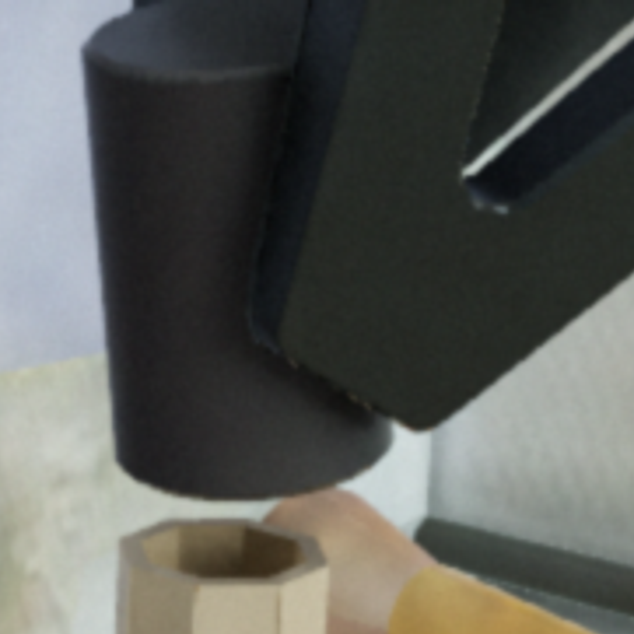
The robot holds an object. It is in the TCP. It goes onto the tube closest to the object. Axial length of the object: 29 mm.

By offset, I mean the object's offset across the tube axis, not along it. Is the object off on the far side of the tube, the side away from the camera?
Yes
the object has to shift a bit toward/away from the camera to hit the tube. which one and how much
toward, 1.2 mm
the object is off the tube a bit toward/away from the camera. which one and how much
away, 1.2 mm
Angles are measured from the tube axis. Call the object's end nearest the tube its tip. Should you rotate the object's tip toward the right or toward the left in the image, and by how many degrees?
Toward the left, 7°
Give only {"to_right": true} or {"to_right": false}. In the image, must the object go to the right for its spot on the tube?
{"to_right": false}
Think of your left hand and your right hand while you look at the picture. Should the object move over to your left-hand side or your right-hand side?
It should move over to the left-hand side.
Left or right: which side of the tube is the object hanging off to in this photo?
right
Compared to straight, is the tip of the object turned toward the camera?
No
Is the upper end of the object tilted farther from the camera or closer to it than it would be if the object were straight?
closer
